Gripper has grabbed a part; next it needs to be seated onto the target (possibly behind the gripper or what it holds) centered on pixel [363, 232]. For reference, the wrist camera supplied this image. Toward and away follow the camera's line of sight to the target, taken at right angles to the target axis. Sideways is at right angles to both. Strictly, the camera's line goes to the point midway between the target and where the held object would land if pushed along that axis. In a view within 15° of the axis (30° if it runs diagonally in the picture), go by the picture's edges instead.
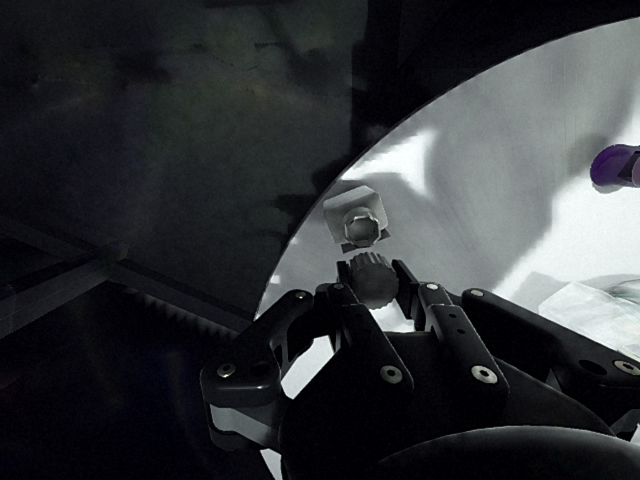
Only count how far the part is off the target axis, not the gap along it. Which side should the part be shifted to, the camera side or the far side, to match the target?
The camera side, 18.0 mm.
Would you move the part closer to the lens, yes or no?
Yes
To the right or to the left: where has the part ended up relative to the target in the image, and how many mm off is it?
To the left, 10.4 mm
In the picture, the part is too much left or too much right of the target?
Too much left
